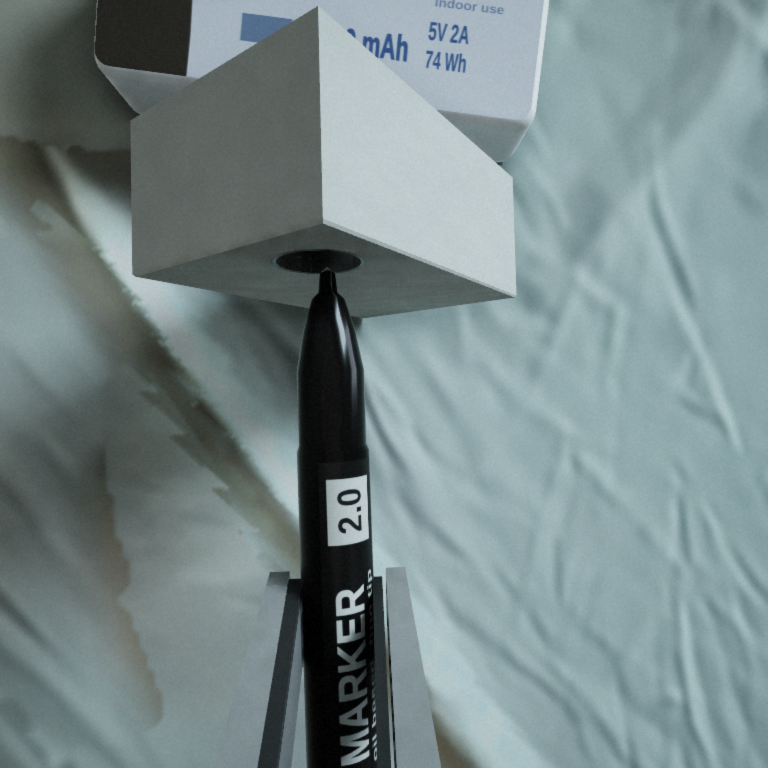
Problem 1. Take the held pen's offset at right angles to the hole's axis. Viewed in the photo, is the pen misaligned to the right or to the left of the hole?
Right

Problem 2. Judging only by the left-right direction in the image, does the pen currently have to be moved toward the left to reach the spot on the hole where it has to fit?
Yes
